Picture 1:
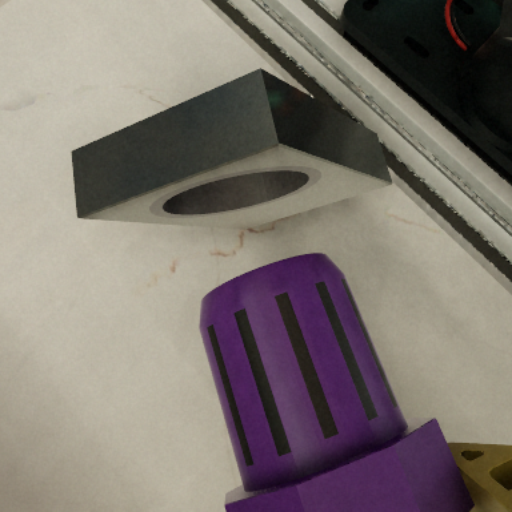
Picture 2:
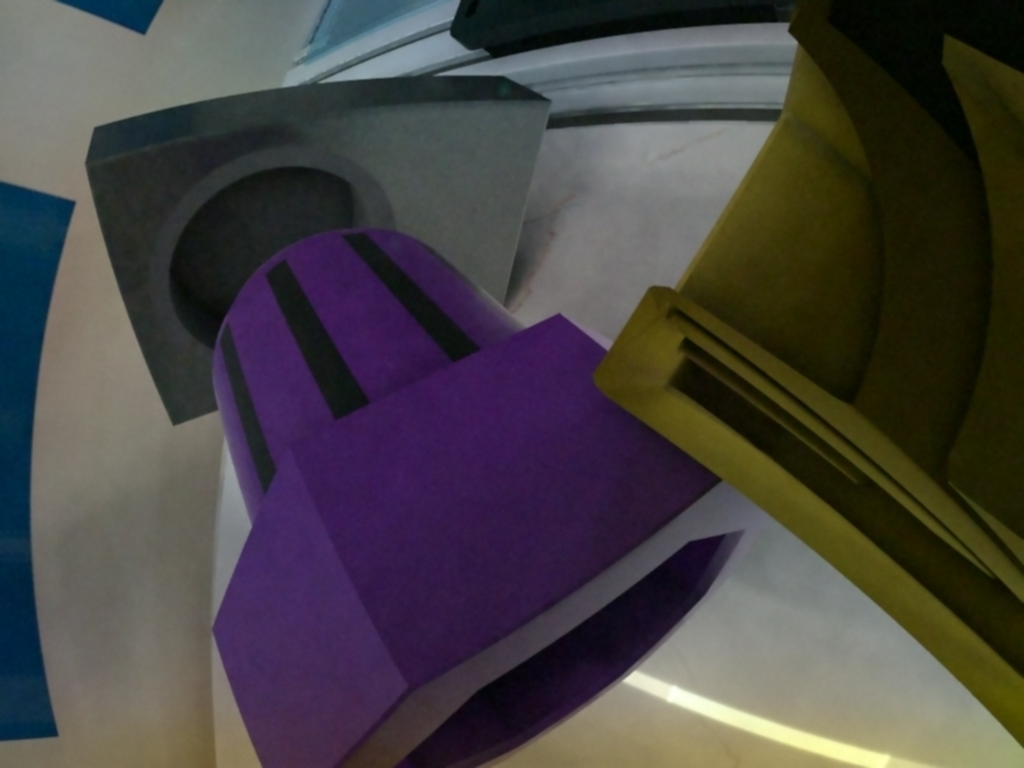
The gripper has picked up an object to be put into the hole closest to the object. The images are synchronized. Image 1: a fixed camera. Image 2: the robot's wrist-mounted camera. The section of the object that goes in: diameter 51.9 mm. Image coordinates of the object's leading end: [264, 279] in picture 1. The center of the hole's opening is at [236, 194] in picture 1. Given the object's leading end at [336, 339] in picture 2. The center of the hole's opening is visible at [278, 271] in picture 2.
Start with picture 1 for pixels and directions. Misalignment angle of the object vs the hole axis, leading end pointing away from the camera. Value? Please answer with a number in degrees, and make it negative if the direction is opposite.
6

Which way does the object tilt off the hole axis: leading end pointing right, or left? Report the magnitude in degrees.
Left, 8°

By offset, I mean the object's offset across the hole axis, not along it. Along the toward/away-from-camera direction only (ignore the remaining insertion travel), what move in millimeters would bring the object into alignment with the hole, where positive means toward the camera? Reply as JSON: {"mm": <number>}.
{"mm": 3}

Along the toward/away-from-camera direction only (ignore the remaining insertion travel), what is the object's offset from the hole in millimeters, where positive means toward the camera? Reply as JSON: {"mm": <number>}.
{"mm": -3}
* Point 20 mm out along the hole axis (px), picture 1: [247, 250]
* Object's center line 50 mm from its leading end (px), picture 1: [321, 441]
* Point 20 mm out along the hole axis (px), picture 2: [302, 321]
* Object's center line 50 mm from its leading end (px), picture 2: [460, 527]
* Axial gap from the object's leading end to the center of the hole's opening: 30 mm
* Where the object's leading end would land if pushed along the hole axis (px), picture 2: [294, 260]
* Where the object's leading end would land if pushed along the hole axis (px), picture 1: [246, 194]
